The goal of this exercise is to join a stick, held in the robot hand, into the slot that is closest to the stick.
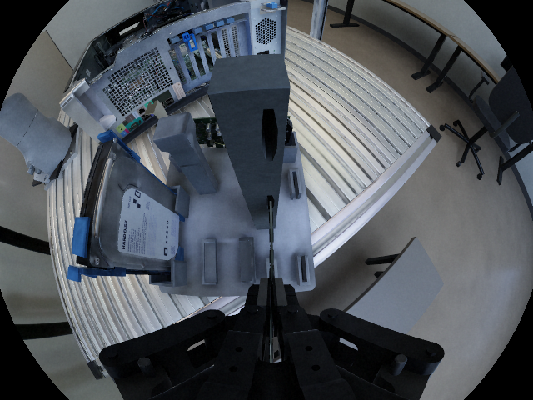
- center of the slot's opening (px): [270, 203]
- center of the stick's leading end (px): [270, 206]
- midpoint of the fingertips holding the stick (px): [271, 294]
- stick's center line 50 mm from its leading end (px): [271, 272]
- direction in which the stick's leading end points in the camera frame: [0.00, -0.95, 0.30]
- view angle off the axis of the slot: 72°
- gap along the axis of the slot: 2 mm
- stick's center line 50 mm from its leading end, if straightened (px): [274, 272]

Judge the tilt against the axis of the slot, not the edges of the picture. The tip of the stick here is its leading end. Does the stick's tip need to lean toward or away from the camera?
It needs to lean away from the camera.

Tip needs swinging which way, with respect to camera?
Away from the camera.

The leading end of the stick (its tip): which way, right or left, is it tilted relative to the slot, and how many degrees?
Right, 3°

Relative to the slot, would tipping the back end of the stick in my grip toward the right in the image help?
Yes

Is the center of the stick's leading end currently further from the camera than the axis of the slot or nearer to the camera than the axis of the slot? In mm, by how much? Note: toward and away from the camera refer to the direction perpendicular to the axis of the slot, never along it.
Can't tell exactly from this view: probably between 4 mm nearer and 6 mm further. A closer look or another angle would help.
